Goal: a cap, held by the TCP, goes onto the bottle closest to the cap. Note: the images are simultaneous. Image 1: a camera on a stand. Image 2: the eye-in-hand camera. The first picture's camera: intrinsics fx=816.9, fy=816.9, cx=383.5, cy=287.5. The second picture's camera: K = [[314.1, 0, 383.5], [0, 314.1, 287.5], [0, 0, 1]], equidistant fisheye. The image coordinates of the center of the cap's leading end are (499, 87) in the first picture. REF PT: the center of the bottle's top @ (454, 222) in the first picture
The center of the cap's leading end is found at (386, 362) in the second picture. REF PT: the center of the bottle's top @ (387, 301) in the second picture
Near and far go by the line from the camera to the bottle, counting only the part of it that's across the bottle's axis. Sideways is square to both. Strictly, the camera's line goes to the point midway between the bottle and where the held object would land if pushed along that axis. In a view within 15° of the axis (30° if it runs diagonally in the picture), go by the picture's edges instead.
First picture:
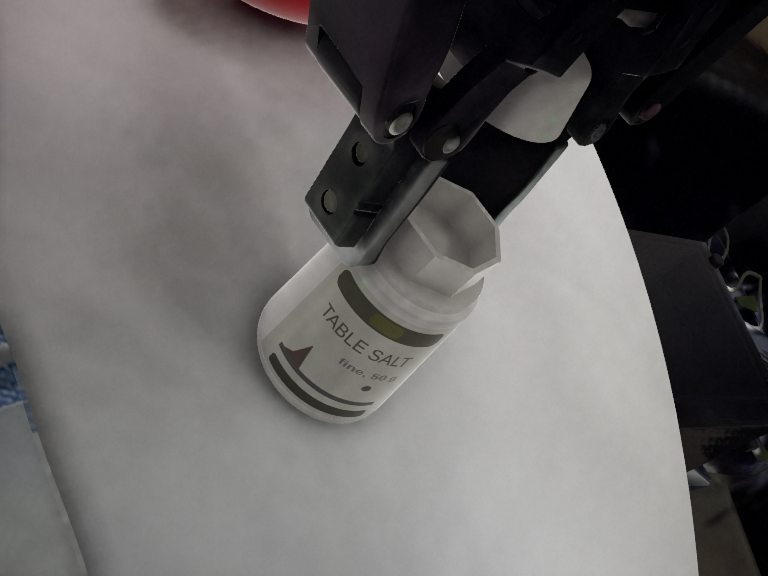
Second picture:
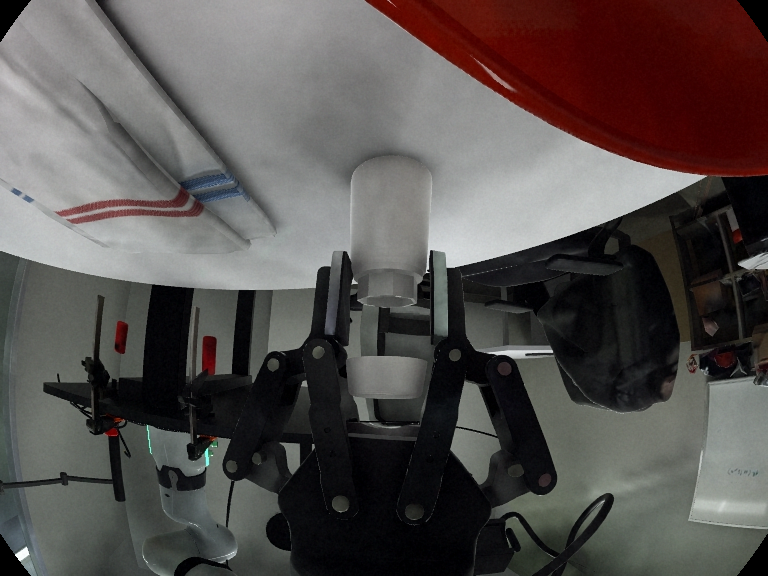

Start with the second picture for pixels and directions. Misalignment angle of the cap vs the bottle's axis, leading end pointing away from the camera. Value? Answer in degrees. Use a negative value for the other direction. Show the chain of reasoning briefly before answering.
If it were straight, the cap would be seen about 89° from end-on
It's seen about 82° from end-on
Its tail end leans 89 - 82 = 7° nearer to the camera, so its leading end points further from the camera
Final answer: +7
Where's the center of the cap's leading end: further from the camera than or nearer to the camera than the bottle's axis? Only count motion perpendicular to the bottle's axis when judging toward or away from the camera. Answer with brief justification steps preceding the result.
The second picture: leading end at (386, 362), bottle at (387, 301)
The first picture: leading end at (499, 87), bottle at (454, 222)
Let g be the gap along the axis, d the offset away from the second picture's camera, and s the offset to the right in the second picture
s ≈ 0.3 mm
In the second picture it looks 24.4 mm out along the axis: 0.98 g + 0.21 d = 24.4
In the first picture it looks -13.9 mm across the axis (right is positive): 0.89 d + 0.46 s = -13.9
Solving: g = 28.3 mm, d = -15.8 mm
Final answer: Nearer
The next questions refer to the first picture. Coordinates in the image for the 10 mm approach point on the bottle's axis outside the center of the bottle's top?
(480, 197)
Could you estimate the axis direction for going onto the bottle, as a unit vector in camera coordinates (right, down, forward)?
[-0.51, 0.52, 0.68]
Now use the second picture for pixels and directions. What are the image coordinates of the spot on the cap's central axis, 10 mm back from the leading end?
(385, 387)
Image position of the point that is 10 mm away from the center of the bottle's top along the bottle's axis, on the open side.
(386, 323)
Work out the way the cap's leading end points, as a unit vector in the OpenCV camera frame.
[0.03, -0.93, 0.37]
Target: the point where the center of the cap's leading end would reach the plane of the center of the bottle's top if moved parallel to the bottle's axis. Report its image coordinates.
(388, 294)
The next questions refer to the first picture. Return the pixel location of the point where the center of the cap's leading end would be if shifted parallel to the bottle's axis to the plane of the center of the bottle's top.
(427, 168)
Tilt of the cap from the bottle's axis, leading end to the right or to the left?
Right
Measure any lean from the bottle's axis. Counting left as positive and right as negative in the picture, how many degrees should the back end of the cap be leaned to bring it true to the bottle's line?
-6°
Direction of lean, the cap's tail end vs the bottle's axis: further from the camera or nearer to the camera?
Further
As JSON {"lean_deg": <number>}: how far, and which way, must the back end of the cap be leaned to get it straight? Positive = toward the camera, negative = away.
{"lean_deg": 3}
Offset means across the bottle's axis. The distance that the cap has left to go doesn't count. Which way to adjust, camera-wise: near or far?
Near.
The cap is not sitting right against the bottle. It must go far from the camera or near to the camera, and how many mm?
Near to the camera, by 8.2 mm.
